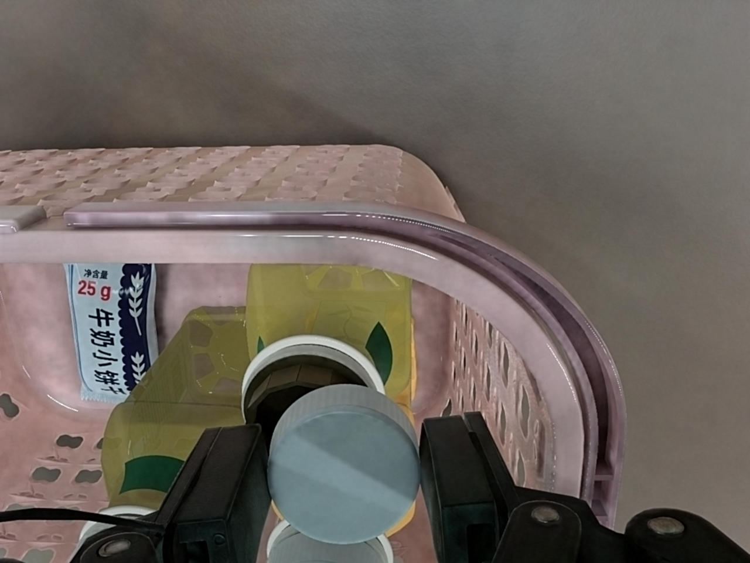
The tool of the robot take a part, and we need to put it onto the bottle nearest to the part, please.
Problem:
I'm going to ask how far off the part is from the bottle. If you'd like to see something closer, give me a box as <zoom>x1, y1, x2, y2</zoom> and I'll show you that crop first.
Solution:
<zoom>200, 173, 590, 563</zoom>
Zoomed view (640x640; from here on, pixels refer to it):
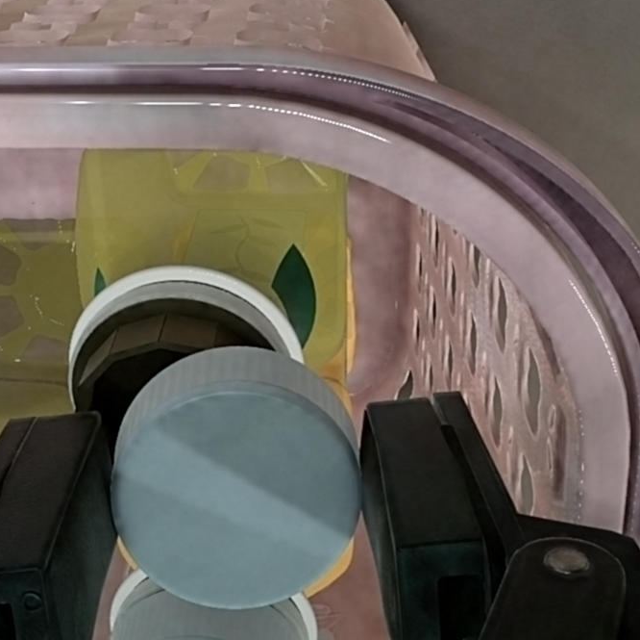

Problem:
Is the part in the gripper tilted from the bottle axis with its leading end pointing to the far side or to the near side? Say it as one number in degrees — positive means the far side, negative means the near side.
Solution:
11.5

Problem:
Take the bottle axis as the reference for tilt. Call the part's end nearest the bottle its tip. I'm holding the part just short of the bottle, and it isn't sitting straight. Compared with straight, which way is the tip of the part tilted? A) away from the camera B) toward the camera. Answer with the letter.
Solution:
A

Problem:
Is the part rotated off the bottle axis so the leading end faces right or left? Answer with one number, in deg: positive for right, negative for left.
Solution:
-3.6

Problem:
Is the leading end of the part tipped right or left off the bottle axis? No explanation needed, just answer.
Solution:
left
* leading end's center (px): (237, 458)
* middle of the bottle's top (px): (172, 427)
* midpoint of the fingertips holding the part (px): (240, 455)
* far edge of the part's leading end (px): (215, 564)
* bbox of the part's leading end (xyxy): [116, 346, 357, 565]
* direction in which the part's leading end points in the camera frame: [-0.04, -0.23, 0.97]
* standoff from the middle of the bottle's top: 4.2 mm
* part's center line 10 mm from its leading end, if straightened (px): (230, 501)
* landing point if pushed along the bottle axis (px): (240, 442)
